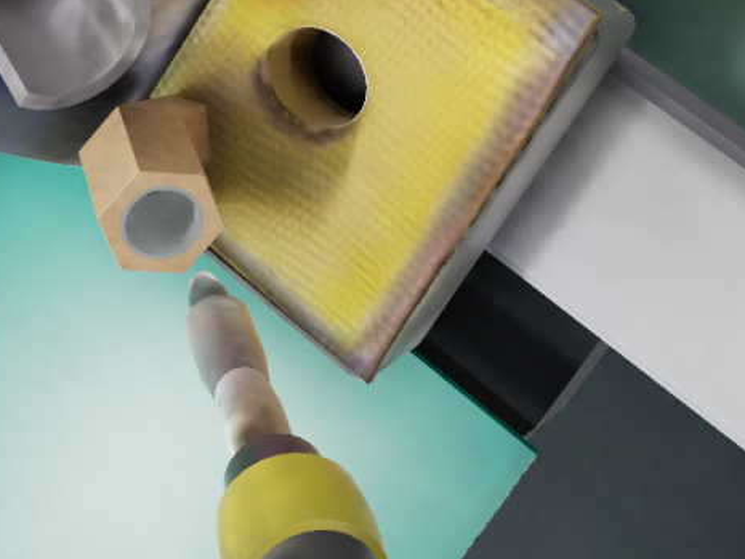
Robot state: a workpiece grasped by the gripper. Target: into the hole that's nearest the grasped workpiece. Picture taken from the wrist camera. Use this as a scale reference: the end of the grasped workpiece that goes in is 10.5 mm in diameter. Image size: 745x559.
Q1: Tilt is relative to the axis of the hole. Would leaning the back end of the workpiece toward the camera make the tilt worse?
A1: Yes
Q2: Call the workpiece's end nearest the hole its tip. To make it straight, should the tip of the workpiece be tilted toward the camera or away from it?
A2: The tip should be tilted 5° toward the camera.
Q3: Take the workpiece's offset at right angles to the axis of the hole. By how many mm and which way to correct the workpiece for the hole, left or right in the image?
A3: 3 mm left
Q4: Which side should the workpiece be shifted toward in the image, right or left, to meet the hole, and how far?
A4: Left, 3 mm
